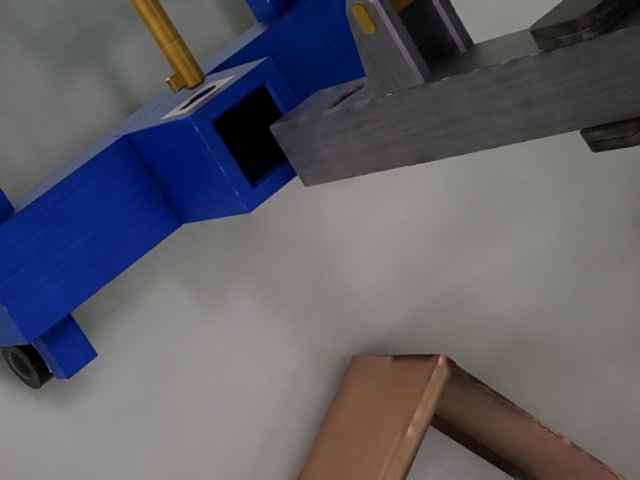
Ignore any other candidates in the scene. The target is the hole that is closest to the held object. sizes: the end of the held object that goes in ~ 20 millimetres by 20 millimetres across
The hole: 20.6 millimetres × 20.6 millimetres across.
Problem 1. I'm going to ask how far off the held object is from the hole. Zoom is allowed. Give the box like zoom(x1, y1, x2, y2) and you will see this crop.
zoom(80, 0, 450, 370)
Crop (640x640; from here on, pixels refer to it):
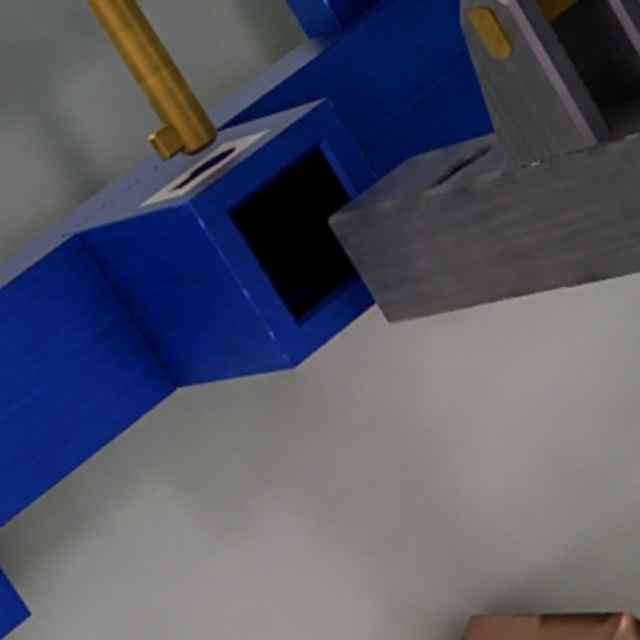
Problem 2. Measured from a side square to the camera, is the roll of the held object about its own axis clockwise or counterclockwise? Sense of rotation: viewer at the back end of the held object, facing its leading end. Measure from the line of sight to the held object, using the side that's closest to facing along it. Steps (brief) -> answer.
Across its leading end, its midline runs from (367, 187) to (430, 293)
Square to the camera, that would run from (383, 180) to (414, 301)
So it's rolled about 20° counterclockwise
Answer: counterclockwise
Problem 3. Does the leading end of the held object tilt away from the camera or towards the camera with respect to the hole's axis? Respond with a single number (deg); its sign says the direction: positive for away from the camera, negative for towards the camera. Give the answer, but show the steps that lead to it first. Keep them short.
Leading end at (399, 240)
50 mm back along its center line: (577, 195)
If it were straight, that would be at (576, 200)
The difference has a component of 2.4 px away from the camera
At about 5.57 px/mm, that's 2.4 / 5.57 = 0.4 mm
Its back end leans asin(0.4 / 50) = 0° that way
Answer: 0
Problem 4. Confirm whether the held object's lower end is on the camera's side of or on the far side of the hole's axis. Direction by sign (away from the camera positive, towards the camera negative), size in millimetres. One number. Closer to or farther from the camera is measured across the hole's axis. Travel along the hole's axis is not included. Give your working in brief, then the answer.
Leading end at (399, 240), hole at (311, 232)
Gap along the axis ≈ 11.1 mm
Pushed straight in, it lands at (363, 248)
Its miss has a component of 47.6 px away from the camera
Scale that way ≈ 5.29 px/mm
Offset = 47.6 / 5.29 = 9.0 mm
Answer: 9.0
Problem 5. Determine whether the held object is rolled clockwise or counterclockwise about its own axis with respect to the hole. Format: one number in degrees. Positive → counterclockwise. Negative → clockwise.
-1
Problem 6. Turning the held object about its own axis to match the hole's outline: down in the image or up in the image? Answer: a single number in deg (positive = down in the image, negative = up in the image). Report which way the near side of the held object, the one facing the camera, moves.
1
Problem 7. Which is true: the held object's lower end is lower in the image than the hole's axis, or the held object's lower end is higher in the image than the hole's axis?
lower
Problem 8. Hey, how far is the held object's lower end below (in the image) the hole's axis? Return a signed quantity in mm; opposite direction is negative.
4.6
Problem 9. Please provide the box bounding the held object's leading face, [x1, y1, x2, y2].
[323, 155, 472, 326]
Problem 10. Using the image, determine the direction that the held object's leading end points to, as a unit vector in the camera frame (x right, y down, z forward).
[-0.53, 0.09, 0.85]
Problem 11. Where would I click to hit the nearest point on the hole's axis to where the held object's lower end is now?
(345, 223)
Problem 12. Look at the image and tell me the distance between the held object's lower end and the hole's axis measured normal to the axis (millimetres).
10.1 mm
